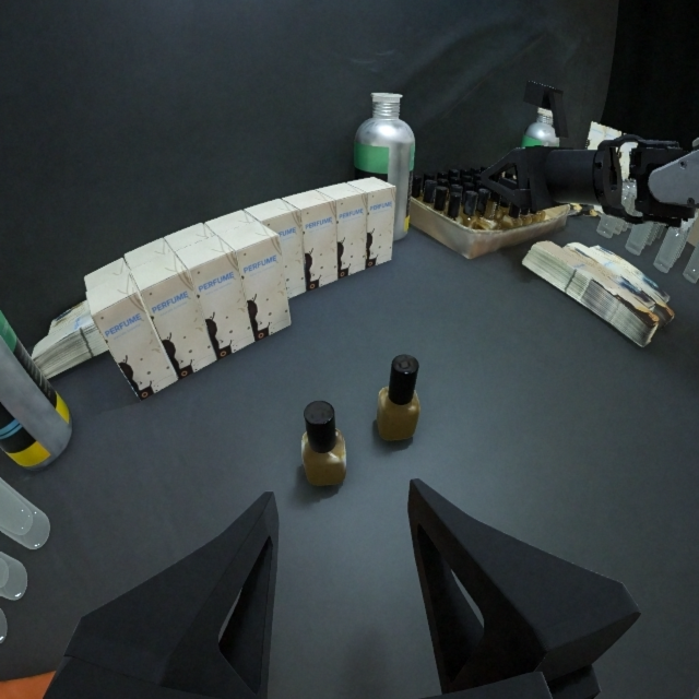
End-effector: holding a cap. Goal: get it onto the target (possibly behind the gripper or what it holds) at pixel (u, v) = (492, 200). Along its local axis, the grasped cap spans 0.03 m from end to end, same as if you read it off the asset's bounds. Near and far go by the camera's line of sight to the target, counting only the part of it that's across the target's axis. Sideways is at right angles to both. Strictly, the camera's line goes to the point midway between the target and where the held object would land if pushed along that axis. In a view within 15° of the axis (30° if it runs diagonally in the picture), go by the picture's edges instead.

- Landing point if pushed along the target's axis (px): (489, 199)

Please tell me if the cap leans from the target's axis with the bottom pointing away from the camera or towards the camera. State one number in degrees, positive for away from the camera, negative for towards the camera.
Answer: +1
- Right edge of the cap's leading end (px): (497, 191)

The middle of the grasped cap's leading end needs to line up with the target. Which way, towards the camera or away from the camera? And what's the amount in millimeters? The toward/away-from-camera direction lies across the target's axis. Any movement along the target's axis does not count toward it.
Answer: Can't tell exactly from this view: somewhere between 14 mm towards and 6 mm away. A closer look or another angle would help.
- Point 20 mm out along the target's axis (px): (495, 185)
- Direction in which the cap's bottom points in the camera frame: [0.00, 0.69, 0.72]
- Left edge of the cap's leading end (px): (484, 187)

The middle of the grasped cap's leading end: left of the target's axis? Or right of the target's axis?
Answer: Left

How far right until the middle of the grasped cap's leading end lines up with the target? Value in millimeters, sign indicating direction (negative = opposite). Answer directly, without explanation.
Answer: +4
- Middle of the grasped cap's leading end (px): (491, 189)
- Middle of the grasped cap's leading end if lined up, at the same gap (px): (494, 190)
